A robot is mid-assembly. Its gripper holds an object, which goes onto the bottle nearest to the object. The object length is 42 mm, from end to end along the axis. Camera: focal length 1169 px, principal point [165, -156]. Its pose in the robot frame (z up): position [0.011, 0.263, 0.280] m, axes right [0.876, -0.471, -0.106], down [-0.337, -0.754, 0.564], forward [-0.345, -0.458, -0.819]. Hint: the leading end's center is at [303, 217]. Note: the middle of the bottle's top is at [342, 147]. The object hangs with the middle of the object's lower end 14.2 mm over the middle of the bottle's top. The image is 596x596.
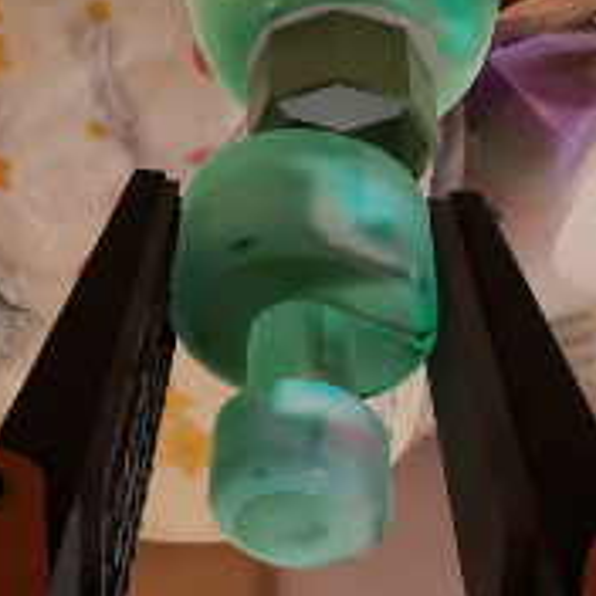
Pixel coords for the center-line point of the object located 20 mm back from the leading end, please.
[301, 346]

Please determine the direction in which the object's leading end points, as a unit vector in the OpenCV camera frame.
[0.11, -0.51, 0.85]

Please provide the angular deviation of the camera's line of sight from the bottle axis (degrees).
49

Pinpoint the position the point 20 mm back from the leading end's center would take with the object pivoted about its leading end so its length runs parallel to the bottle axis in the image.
[302, 353]

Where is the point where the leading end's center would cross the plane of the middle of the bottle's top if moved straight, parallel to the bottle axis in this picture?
[304, 137]

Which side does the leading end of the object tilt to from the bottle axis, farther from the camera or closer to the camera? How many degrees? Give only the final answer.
4 deg farther

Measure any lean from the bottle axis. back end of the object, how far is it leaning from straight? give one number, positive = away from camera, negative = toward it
-4°

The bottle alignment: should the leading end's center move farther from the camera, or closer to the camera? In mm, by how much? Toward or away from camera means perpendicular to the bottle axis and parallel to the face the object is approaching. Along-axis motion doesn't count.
1.8 mm farther

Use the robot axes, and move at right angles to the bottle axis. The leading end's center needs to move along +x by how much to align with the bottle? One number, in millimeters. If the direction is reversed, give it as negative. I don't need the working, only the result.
4.2

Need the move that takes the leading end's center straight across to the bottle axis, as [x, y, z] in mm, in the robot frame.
[4.2, -3.8, 0.0]

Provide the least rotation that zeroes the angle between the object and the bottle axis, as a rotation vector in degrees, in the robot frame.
[4, -1, 0]
